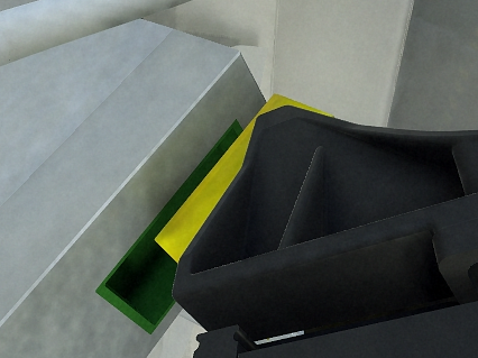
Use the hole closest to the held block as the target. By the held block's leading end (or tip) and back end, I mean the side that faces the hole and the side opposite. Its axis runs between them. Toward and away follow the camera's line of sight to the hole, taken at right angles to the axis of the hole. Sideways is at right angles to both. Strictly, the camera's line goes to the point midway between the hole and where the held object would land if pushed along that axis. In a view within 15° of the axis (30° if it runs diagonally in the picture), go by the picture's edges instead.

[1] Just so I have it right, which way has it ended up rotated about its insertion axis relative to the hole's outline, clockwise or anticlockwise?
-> Anticlockwise

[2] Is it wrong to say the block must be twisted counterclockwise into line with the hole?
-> Yes

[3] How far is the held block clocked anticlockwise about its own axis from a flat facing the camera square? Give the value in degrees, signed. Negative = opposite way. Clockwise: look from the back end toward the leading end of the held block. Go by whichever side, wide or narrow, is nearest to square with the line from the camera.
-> -14

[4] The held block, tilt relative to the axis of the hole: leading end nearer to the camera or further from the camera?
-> Further

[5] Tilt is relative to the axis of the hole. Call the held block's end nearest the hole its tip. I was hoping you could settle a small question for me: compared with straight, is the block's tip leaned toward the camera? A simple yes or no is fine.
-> No
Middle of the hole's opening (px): [194, 225]
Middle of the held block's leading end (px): [241, 189]
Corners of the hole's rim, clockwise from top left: [232, 127], [265, 179], [154, 326], [103, 284]
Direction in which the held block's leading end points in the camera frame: [-0.56, -0.11, 0.82]
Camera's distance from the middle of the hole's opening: 20.2 cm
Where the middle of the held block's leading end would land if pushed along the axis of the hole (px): [216, 176]
